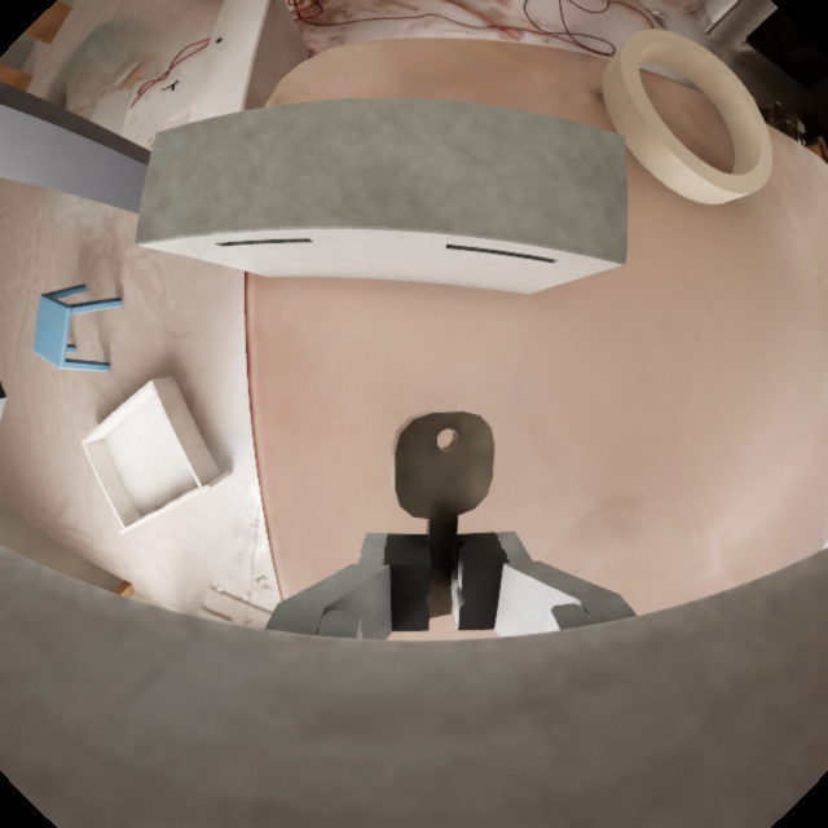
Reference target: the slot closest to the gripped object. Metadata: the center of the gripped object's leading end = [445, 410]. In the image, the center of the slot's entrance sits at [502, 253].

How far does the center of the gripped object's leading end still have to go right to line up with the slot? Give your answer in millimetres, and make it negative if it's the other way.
9
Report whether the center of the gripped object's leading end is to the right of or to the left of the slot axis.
Left
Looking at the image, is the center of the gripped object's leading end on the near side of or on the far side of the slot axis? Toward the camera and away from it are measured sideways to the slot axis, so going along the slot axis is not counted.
Near side
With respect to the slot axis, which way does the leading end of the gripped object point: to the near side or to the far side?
Far side
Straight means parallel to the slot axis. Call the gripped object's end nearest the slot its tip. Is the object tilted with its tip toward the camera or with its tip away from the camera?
It's tilted 2.4° with its tip away from the camera.
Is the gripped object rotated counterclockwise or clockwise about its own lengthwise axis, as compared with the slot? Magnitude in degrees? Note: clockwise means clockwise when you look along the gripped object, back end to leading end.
19.5 deg clockwise
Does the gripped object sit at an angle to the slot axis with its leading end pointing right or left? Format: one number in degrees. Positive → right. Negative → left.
-4.8
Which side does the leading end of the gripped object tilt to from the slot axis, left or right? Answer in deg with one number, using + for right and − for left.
-4.8
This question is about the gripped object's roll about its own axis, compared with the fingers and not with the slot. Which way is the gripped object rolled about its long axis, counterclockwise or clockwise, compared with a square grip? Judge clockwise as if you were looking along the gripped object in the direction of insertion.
Clockwise
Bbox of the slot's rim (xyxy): [445, 244, 560, 263]
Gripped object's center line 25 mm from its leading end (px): [442, 518]
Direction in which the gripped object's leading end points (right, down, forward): [0.01, -0.98, -0.18]
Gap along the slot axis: 35 mm
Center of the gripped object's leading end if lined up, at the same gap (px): [486, 413]
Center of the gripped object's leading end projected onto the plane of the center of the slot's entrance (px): [461, 246]
